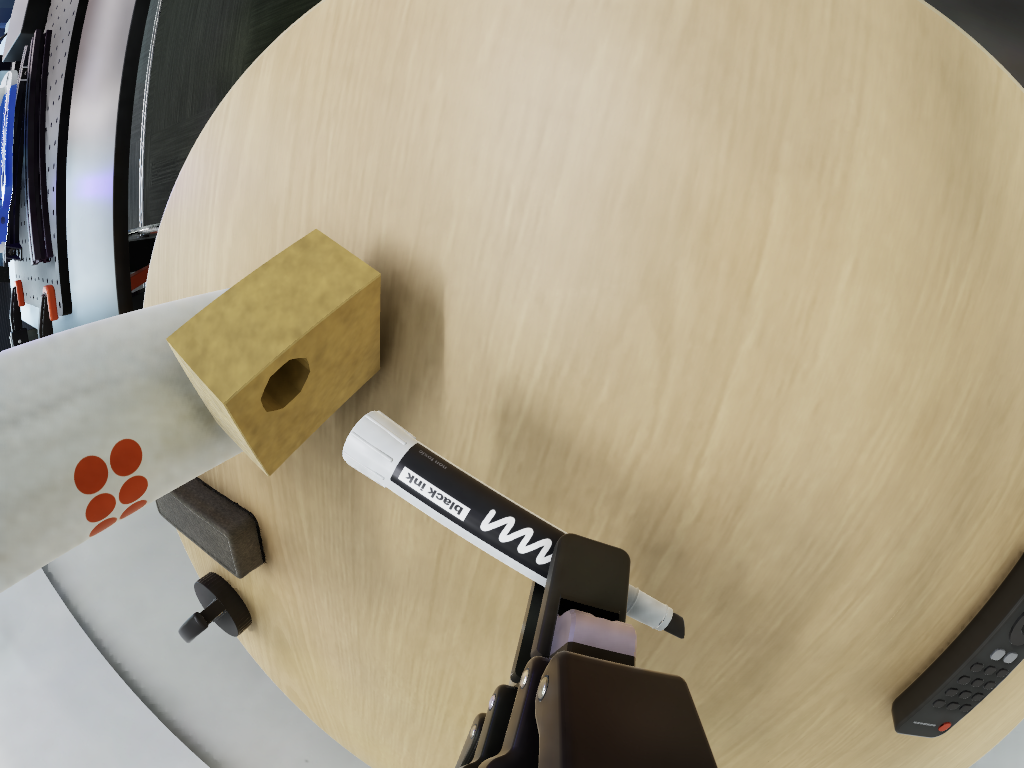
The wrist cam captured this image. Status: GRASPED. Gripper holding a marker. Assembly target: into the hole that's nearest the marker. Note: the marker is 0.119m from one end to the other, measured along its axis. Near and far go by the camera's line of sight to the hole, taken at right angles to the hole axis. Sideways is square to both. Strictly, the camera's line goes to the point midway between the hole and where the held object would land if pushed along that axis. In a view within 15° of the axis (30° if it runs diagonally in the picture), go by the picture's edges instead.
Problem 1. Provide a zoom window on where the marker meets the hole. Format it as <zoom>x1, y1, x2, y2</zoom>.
<zoom>160, 230, 570, 640</zoom>
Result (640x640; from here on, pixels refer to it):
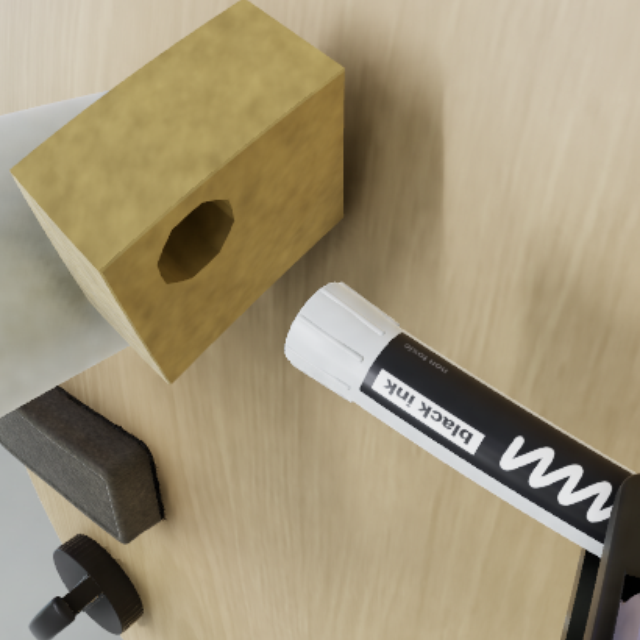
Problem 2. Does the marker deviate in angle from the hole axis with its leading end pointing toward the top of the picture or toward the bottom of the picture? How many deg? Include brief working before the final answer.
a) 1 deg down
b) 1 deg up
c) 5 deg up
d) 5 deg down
Leading end at [313, 321]
50 mm back along its center line: [521, 458]
If it were straight, that would be at [510, 475]
The difference has a component of 20.6 px toward the top of the picture
At about 5.16 px/mm, that's 20.6 / 5.16 = 4.0 mm
Its tail end leans asin(4.0 / 50) = 5° that way, so its leading end points toward the bottom of the picture
Answer: d
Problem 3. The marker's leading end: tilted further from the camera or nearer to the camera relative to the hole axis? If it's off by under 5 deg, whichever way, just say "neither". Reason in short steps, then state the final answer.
If it were straight, the marker would be seen about 71° from end-on
It's seen about 69° from end-on
Its tail end leans 71 - 69 = 2° nearer to the camera, so its leading end points further from the camera
Answer: neither
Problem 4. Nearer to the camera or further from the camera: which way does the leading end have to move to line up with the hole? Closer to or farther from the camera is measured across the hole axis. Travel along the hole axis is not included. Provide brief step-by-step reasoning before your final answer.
Leading end at [313, 321], hole at [196, 241]
Gap along the axis ≈ 35.7 mm
Pushed straight in, it lands at [198, 221]
Its miss has a component of 12.0 px nearer to the camera
Scale that way ≈ 2.19 px/mm
Offset = 12.0 / 2.19 = 5.5 mm
Answer: Further
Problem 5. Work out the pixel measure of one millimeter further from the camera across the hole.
2.1
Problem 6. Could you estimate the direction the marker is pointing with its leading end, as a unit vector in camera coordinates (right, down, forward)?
[-0.85, -0.50, 0.16]
